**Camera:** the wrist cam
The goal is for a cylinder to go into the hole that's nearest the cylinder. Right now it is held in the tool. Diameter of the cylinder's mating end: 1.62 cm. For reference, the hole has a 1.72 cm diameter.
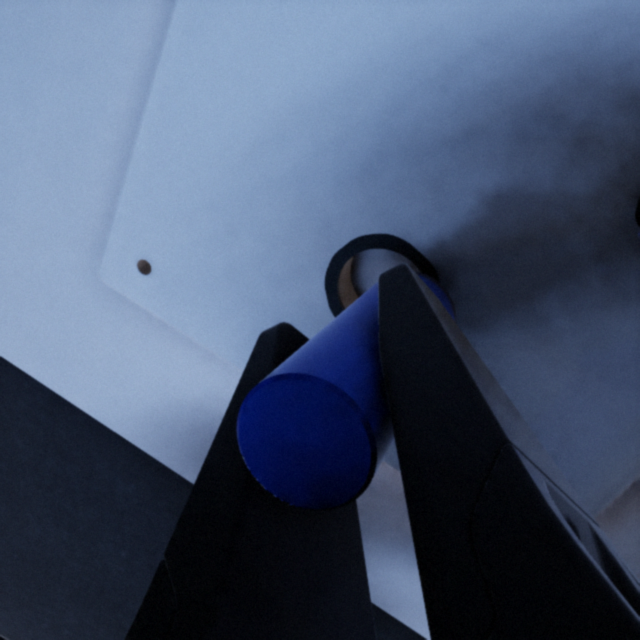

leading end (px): [409, 315]
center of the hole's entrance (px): [381, 293]
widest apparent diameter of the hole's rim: 95 px
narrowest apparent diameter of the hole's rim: 84 px
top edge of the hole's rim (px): [383, 248]
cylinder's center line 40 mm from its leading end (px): [332, 407]
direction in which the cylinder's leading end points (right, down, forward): [0.35, -0.28, 0.89]
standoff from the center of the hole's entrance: 4.5 mm
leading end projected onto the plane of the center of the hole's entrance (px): [415, 305]

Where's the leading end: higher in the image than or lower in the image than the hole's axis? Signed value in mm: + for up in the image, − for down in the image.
-1.3

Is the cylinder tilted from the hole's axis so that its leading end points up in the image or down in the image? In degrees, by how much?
down, 8°

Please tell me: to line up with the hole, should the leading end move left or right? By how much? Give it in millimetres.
left, 6.4 mm

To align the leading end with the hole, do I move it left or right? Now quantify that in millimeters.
left, 6.4 mm
